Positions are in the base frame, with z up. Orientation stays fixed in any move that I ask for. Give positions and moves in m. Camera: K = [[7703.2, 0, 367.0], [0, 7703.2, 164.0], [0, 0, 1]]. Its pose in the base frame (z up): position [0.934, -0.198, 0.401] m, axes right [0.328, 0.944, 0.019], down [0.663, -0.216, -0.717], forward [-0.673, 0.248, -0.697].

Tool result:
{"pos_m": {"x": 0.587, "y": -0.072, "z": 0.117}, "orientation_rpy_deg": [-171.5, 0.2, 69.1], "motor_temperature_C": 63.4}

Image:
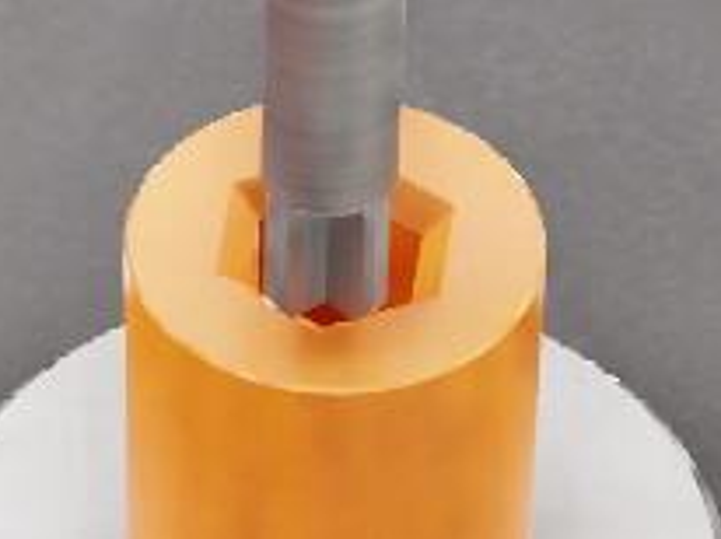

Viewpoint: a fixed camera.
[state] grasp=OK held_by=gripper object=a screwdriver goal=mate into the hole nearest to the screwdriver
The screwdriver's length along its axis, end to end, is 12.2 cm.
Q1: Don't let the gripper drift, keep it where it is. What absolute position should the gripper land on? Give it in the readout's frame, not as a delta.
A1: {"x": 0.587, "y": -0.072, "z": 0.117}
